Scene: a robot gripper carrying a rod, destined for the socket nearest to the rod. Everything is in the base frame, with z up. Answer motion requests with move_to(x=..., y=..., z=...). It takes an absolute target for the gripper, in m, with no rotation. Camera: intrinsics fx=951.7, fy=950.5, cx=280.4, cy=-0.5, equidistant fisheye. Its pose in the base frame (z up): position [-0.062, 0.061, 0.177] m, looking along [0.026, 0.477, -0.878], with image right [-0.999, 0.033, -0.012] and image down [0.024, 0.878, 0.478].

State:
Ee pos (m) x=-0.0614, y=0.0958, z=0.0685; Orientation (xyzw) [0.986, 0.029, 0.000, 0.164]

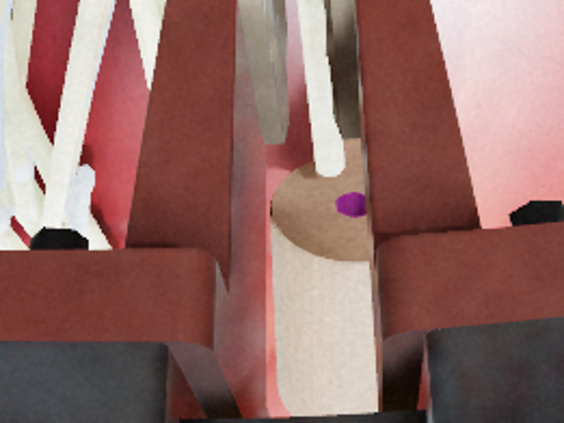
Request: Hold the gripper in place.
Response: move_to(x=-0.0614, y=0.0958, z=0.0685)
